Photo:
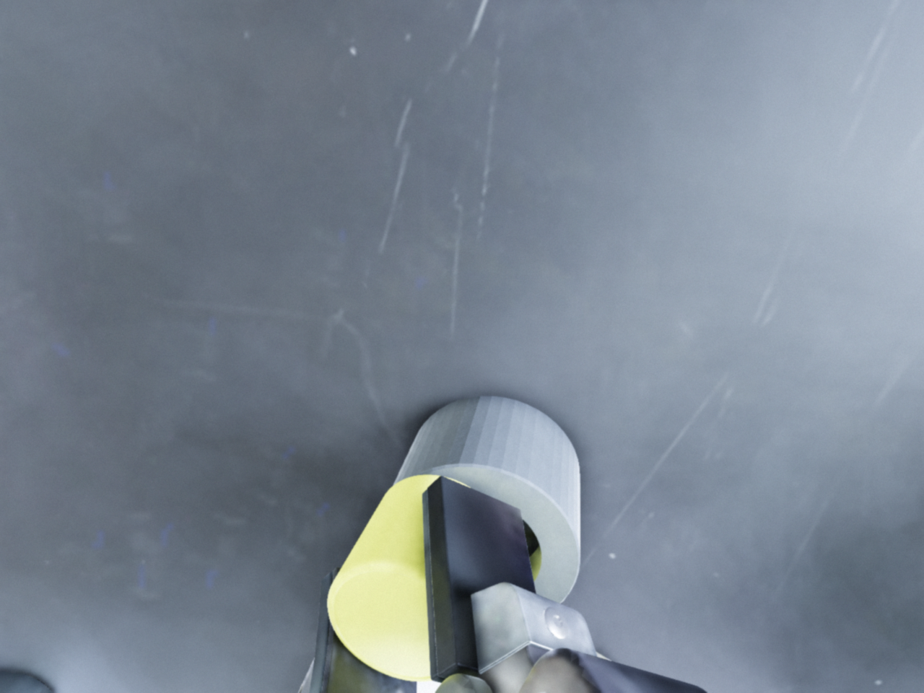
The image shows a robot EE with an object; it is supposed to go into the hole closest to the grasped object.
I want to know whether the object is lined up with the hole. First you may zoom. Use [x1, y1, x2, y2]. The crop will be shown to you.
[300, 370, 620, 690]
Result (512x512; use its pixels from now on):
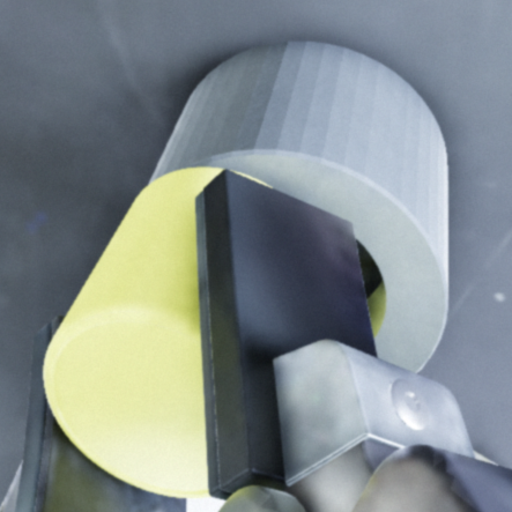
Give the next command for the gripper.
Tilt the object's back end 4.2 degrees right, pivoting on its leading end. Shift the object 10 mm right and 5 mm away from the camera. Then slide it straight in.
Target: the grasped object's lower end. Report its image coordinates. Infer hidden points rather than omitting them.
[222, 254]
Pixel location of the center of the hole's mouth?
[280, 291]
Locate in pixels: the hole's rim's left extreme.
[179, 262]
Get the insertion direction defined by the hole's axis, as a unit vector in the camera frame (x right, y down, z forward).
[0.17, -0.38, 0.91]
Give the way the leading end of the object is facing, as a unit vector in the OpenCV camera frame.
[0.25, -0.37, 0.89]
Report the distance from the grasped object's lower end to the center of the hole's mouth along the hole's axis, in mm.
1
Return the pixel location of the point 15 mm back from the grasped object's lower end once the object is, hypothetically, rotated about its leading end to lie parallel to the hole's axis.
[199, 328]
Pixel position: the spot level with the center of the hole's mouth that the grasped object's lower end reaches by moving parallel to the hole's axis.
[224, 248]
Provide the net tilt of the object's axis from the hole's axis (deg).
4.3
